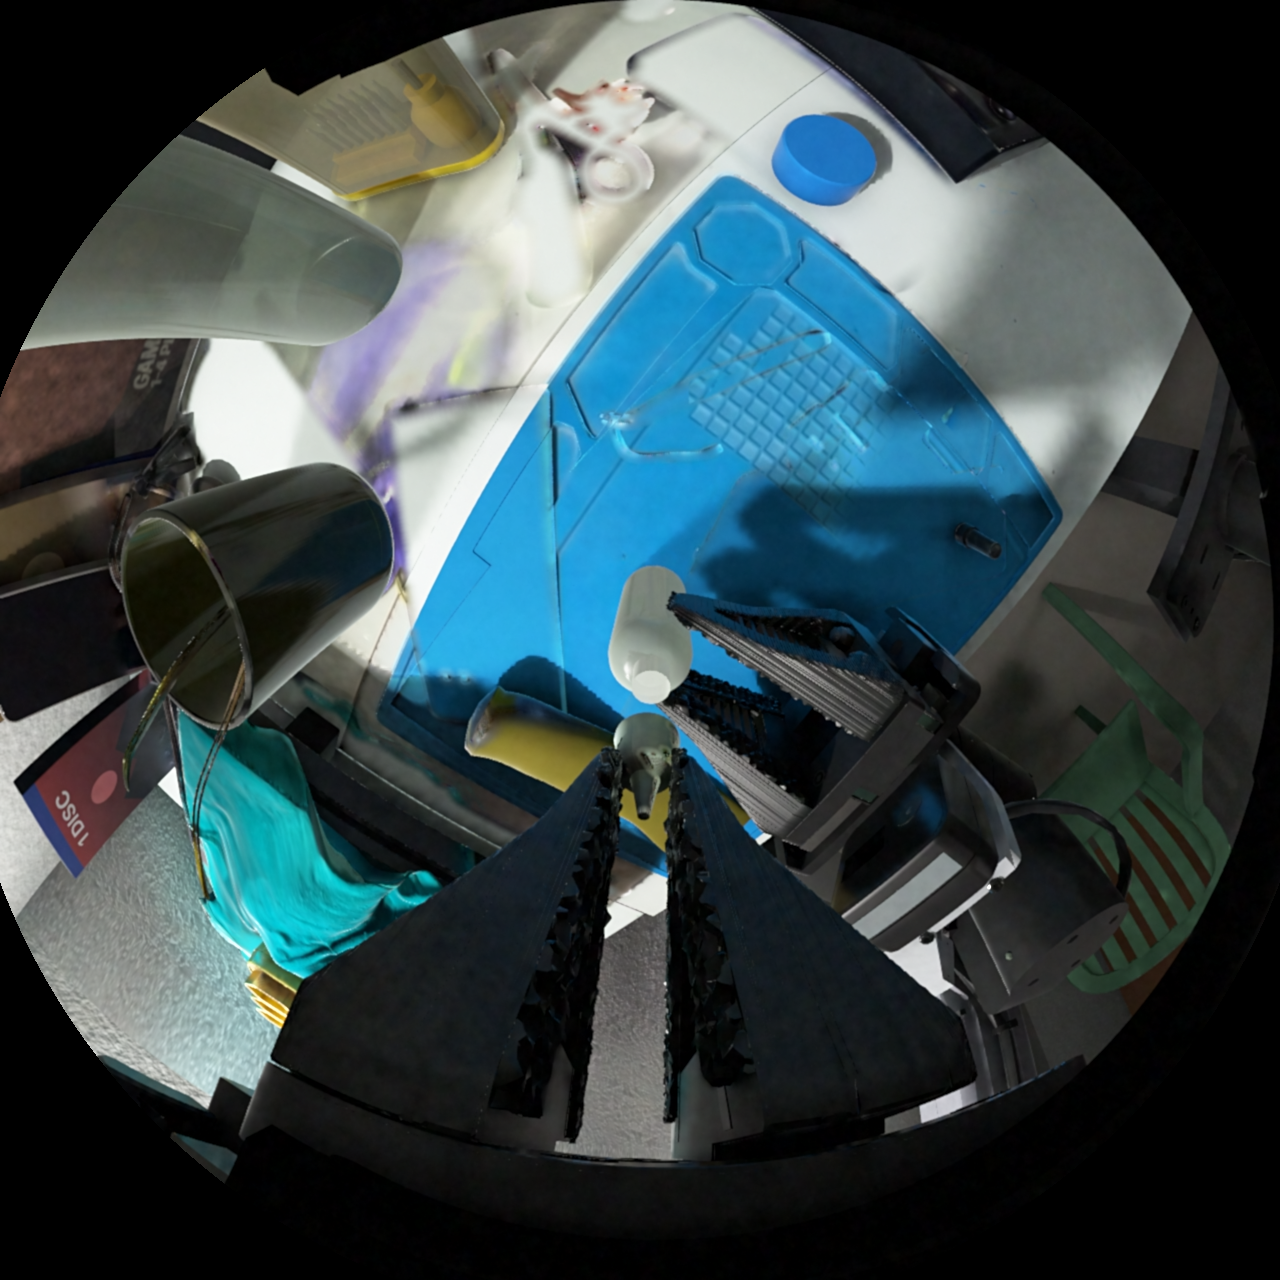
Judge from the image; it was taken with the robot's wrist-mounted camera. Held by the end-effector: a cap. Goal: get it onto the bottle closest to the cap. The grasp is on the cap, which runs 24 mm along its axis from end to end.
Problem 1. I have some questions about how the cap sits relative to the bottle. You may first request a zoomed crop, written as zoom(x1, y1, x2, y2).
zoom(480, 560, 780, 860)
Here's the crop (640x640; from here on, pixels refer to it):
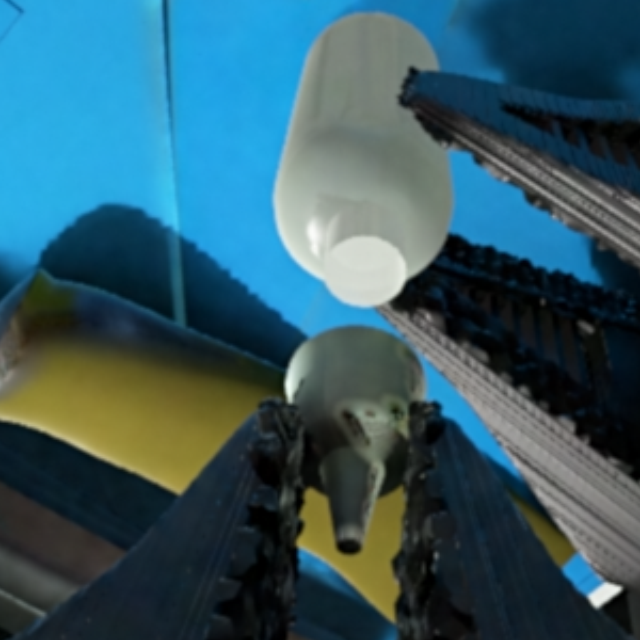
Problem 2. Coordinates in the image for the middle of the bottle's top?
(364, 272)
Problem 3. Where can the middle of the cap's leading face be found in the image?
(357, 380)
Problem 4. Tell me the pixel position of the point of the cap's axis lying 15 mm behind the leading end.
(351, 478)
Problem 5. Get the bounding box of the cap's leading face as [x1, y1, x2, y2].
[287, 323, 426, 432]
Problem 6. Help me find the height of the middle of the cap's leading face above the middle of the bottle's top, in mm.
26.8
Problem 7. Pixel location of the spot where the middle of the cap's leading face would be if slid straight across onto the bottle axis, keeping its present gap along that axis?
(358, 401)
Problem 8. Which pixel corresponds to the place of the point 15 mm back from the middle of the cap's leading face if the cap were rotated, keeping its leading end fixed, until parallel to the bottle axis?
(352, 476)
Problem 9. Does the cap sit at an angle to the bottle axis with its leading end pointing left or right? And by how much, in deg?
0 degrees
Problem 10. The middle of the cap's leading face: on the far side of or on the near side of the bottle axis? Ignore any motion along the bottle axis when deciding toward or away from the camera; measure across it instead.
Near side
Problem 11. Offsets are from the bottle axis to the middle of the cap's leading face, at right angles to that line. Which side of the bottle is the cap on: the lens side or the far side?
the lens side
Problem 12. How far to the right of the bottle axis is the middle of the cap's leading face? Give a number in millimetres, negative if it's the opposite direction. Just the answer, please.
-0.2
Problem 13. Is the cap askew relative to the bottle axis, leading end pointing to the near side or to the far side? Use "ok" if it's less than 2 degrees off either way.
ok
